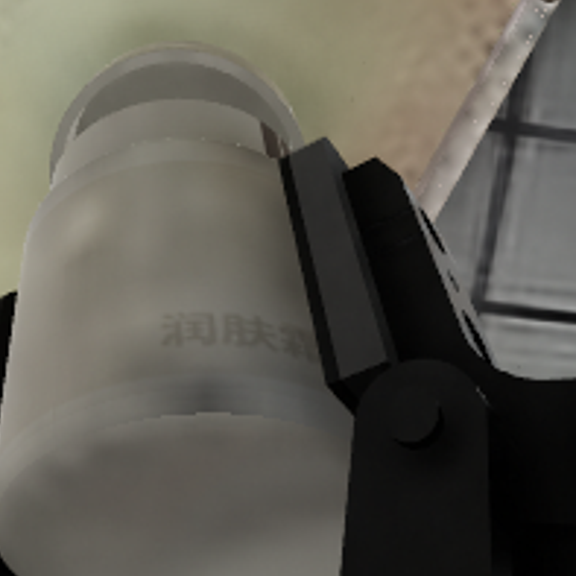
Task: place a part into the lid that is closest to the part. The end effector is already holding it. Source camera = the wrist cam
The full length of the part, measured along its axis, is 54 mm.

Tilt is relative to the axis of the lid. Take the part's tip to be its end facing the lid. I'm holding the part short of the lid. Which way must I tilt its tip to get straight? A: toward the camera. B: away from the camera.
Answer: B

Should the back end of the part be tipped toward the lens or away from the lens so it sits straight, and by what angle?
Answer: Toward the lens, 24°

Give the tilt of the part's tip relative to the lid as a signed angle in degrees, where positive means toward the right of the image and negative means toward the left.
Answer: -10°

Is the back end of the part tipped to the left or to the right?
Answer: right

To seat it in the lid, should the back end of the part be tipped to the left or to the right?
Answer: left
